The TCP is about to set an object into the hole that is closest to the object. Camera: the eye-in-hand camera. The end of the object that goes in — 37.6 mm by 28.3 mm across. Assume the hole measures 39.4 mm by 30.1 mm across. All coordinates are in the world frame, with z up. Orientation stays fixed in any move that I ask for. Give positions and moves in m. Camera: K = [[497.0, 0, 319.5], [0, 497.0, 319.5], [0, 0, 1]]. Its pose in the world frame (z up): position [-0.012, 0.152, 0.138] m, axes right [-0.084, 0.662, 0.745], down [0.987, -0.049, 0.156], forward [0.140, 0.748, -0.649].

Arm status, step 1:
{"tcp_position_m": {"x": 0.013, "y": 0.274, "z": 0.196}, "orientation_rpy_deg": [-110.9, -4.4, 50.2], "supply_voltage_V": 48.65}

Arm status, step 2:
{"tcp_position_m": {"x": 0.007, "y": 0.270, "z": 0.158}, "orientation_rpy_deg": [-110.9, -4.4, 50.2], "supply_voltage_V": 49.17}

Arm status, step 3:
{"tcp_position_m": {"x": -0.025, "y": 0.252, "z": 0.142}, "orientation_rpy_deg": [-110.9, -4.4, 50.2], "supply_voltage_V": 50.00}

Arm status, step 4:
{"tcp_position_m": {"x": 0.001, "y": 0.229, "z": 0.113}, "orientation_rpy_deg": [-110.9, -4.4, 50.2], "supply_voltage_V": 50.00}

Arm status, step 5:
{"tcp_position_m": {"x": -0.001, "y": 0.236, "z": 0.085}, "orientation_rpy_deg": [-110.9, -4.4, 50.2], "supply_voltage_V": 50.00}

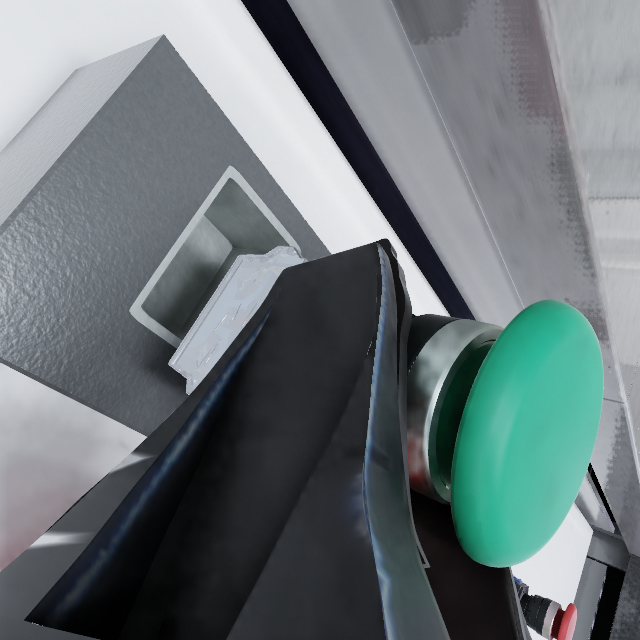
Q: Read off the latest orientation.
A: [-110.9, -4.4, 50.2]

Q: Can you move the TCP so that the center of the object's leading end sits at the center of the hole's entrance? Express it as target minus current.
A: {"x": -0.014, "y": 0.001, "z": -0.009}
